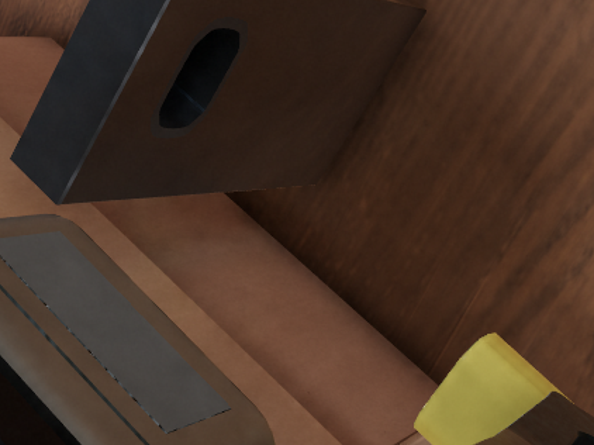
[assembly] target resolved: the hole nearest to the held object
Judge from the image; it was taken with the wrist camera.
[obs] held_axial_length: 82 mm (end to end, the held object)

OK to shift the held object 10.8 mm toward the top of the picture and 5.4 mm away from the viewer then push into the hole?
Yes. It's already straight, so go ahead.
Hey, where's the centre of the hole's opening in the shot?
(199, 79)
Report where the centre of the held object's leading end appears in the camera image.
(453, 379)
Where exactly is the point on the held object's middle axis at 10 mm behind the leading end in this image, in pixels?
(491, 414)
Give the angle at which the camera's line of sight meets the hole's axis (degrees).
59
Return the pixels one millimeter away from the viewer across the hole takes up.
2.4
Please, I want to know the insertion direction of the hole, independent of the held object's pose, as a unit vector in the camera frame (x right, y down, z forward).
[-0.72, -0.64, 0.27]
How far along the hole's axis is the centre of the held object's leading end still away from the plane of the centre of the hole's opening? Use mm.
87.6 mm
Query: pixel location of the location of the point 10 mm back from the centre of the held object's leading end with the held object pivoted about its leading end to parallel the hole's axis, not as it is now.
(491, 414)
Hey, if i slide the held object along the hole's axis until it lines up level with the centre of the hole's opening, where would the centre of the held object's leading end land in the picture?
(155, 107)
